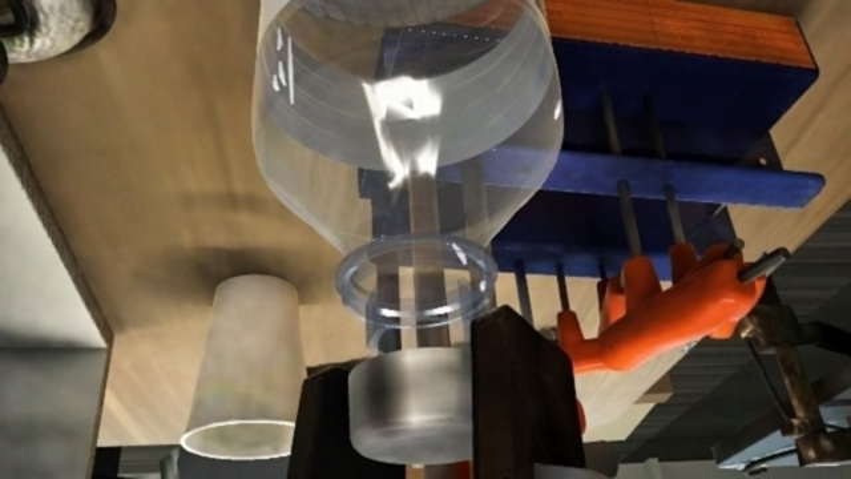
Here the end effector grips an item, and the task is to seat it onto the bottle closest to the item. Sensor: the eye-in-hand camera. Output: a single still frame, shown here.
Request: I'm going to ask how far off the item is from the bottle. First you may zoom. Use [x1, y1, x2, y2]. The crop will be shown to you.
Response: [310, 249, 540, 479]
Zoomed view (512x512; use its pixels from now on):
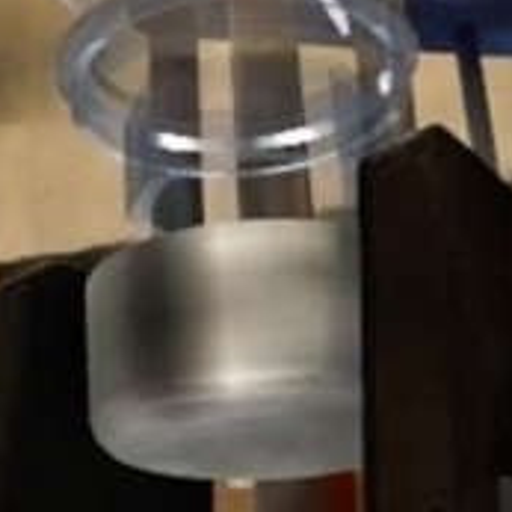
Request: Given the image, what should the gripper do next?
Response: Shift the item 0.40 cm away from the viewer. Then guide it straight on.
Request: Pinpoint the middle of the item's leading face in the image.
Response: [262, 286]
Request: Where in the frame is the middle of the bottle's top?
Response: [263, 207]
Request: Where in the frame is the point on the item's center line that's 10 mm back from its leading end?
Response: [269, 419]
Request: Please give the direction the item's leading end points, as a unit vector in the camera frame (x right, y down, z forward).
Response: [-0.05, -0.86, 0.50]
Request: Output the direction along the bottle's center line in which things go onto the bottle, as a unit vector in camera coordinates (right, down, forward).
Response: [-0.07, -0.85, 0.52]
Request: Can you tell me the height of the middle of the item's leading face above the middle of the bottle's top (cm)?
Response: 0.81
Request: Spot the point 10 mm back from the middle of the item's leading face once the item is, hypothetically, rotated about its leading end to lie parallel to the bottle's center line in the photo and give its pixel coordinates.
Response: [271, 419]
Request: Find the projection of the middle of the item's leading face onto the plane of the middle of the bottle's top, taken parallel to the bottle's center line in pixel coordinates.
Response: [255, 187]
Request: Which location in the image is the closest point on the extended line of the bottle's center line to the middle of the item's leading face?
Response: [270, 304]
